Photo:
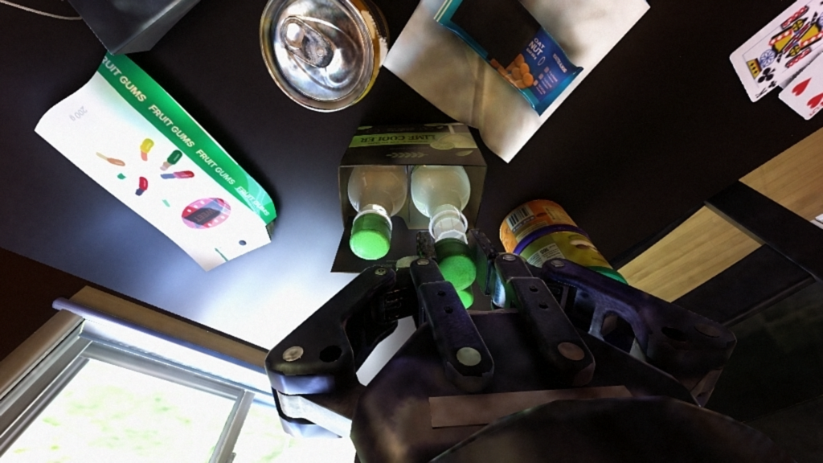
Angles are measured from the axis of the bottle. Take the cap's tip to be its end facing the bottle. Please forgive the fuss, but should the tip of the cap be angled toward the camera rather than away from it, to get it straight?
Yes
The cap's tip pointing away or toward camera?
away
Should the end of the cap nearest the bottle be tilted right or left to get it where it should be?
right
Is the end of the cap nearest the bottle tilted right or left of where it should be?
left
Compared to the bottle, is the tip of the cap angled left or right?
Left.
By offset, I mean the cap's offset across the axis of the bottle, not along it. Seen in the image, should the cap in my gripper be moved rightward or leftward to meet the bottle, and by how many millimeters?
Rightward, 3 mm
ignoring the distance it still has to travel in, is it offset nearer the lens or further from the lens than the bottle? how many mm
nearer the lens, 3 mm
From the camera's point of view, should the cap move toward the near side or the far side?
Toward the far side.
